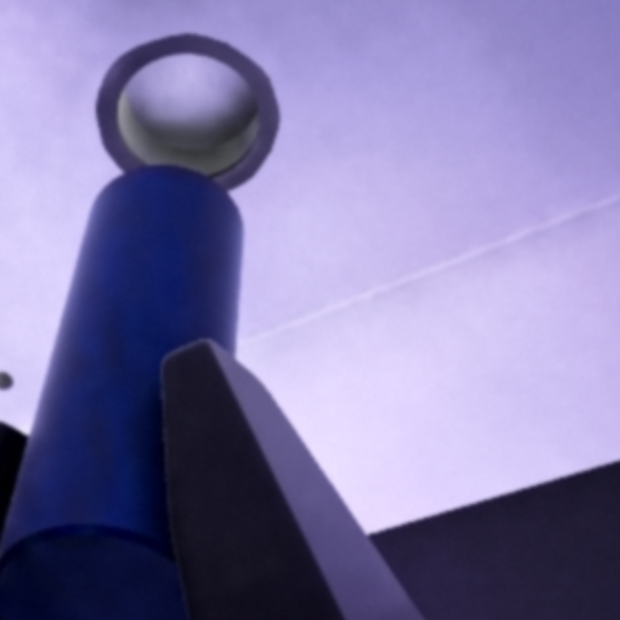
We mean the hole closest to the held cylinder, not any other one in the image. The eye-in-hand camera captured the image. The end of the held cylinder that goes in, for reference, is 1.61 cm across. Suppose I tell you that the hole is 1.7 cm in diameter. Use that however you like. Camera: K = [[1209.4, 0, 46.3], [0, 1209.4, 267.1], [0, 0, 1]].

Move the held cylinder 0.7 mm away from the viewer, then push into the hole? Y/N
Yes. It's already straight, so go ahead.
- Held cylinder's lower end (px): (165, 230)
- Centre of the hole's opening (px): (187, 119)
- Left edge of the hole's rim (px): (117, 107)
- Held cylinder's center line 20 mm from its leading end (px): (145, 350)
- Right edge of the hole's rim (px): (259, 131)
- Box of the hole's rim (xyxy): [116, 54, 259, 181]
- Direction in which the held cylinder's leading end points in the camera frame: [0.17, -0.56, 0.81]
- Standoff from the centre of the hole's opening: 25.7 mm
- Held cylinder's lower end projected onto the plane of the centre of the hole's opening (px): (186, 114)
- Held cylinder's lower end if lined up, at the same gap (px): (166, 236)
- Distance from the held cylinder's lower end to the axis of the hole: 0.8 mm
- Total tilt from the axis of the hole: 1 deg
